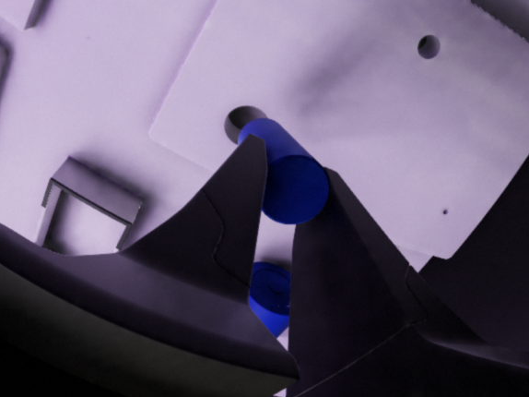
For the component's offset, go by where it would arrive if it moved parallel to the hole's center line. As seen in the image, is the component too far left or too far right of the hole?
Too far right
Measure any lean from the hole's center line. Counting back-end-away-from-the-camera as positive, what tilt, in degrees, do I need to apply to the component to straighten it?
14.8 degrees
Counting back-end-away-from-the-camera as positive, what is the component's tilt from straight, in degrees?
-14.8 degrees
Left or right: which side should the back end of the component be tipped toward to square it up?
Left
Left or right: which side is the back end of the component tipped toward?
Right
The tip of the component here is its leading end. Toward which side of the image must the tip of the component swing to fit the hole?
Right
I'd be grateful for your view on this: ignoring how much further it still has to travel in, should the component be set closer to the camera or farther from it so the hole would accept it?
farther
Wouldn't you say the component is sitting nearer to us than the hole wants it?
Yes
